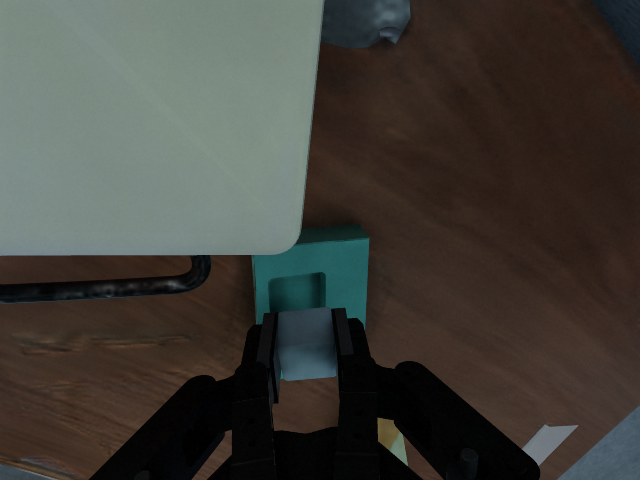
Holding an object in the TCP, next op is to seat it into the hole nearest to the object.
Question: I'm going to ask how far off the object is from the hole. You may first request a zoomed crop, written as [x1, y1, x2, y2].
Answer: [220, 260, 370, 410]
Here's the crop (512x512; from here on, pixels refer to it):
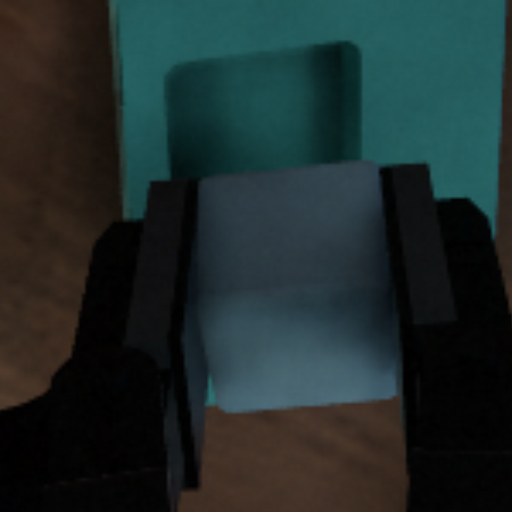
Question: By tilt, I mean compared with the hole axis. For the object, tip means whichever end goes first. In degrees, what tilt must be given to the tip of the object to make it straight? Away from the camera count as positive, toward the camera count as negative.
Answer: +13°
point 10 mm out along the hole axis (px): (276, 174)
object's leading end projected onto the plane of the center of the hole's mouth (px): (261, 123)
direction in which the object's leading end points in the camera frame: [-0.05, -0.64, 0.76]
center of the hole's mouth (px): (265, 139)
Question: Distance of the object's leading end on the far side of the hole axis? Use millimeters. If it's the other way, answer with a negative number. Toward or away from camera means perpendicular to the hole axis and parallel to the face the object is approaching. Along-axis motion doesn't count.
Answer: -3.0
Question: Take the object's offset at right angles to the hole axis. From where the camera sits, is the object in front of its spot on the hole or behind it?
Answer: in front
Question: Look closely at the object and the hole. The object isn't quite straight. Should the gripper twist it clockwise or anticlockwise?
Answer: clockwise
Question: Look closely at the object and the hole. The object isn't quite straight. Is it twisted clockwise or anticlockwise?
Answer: anticlockwise
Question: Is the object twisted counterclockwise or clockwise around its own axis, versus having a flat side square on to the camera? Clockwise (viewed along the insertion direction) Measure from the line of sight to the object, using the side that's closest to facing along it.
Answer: counterclockwise
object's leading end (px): (293, 223)
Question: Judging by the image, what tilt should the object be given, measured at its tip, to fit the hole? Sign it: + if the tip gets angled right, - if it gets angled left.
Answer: -12°
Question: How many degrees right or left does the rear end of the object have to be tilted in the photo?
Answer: 12° right.
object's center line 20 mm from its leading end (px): (296, 344)
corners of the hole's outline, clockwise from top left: (163, 60), (361, 39), (360, 212), (172, 235)
